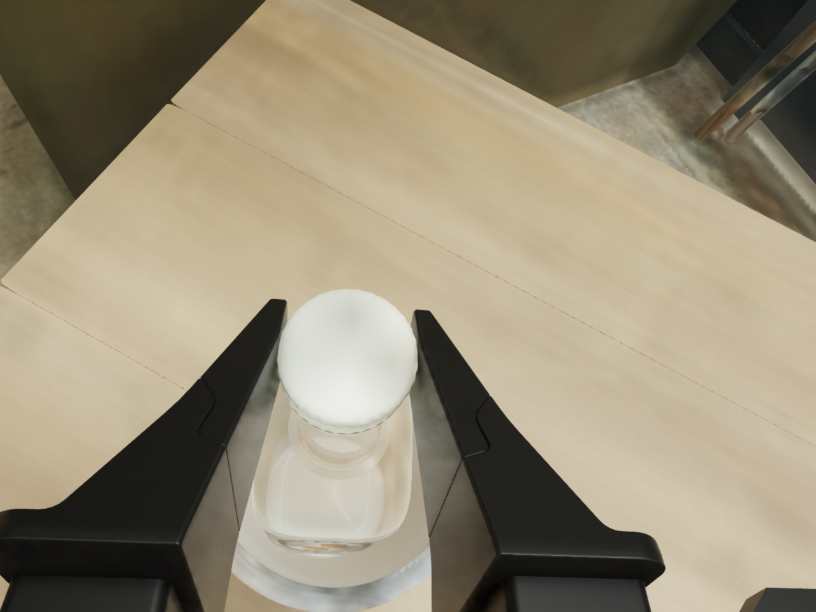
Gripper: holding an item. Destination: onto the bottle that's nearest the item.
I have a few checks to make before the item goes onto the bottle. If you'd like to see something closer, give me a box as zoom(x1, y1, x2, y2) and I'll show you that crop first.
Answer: zoom(210, 280, 460, 530)
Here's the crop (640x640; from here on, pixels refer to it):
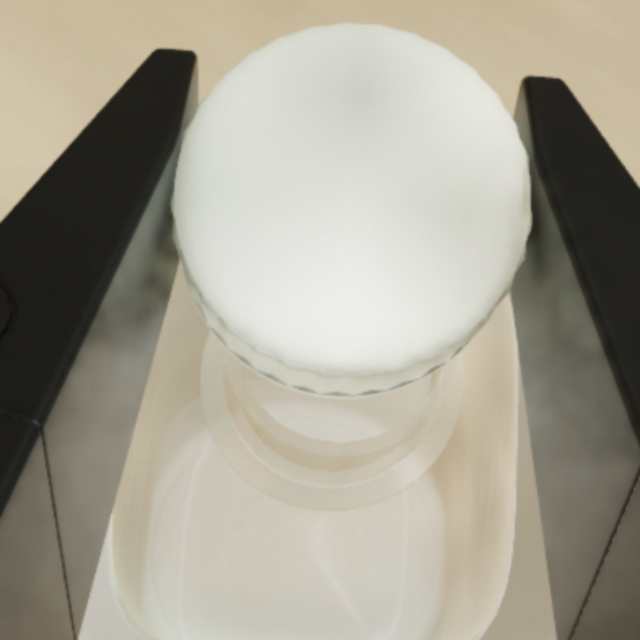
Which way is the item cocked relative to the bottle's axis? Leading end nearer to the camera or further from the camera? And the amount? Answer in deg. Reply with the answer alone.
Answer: further, 7 degrees
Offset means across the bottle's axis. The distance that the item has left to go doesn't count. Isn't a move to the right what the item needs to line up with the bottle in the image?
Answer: Yes
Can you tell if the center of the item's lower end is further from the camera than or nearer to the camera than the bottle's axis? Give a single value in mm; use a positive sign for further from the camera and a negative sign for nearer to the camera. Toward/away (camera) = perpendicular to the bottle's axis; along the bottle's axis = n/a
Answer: +7
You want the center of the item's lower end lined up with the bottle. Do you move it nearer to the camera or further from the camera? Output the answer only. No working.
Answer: nearer
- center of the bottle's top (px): (342, 334)
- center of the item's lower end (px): (346, 232)
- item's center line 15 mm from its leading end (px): (353, 201)
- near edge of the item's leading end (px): (313, 396)
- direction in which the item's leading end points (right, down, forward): [-0.13, 0.28, 0.95]
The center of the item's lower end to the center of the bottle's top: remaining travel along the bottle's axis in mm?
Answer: Unclear when looking along the axis: probably 9 to 27 mm. A look from the side would settle it.
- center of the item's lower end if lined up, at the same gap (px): (348, 305)
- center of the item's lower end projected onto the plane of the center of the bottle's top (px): (340, 266)
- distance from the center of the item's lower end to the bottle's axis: 7 mm
